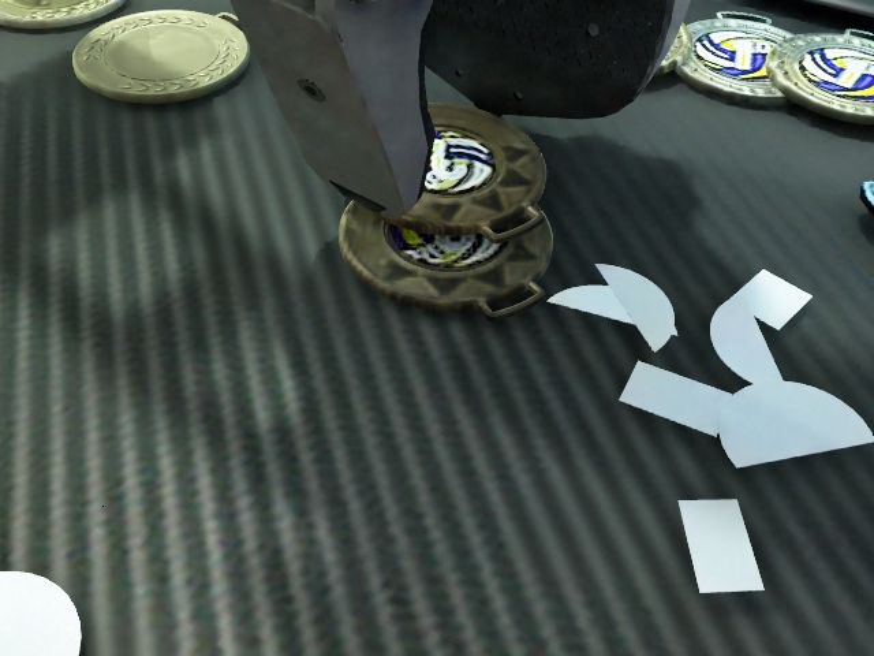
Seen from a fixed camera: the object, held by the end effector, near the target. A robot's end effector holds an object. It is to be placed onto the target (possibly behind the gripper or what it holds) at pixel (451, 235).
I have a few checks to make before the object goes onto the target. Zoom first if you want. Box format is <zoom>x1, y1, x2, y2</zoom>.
<zoom>210, 0, 610, 400</zoom>
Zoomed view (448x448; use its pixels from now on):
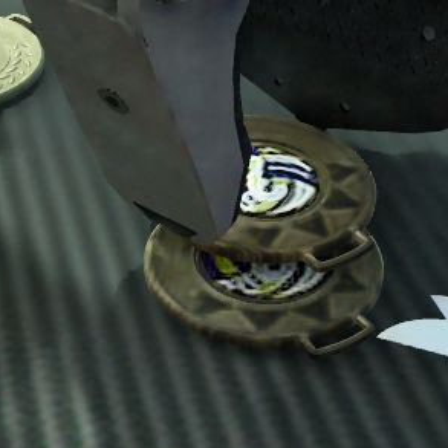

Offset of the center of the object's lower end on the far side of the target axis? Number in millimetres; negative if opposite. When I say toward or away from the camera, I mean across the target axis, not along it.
13.5

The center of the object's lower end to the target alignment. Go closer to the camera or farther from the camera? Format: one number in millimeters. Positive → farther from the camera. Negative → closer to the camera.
-13.5

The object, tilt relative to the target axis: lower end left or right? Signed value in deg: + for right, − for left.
-2

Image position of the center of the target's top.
(270, 263)

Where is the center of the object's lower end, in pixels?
(266, 194)

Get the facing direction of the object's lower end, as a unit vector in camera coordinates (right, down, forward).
[-0.08, 0.69, 0.72]

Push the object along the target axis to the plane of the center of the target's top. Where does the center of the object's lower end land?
(265, 210)
